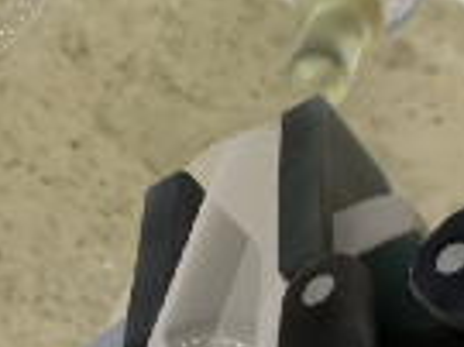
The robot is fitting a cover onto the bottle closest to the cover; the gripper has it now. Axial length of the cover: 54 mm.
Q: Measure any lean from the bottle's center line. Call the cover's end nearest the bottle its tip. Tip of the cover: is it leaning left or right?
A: Left.
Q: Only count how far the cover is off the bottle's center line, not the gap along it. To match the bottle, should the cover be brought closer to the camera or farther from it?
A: Closer
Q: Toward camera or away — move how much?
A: 3.4 mm toward the camera.
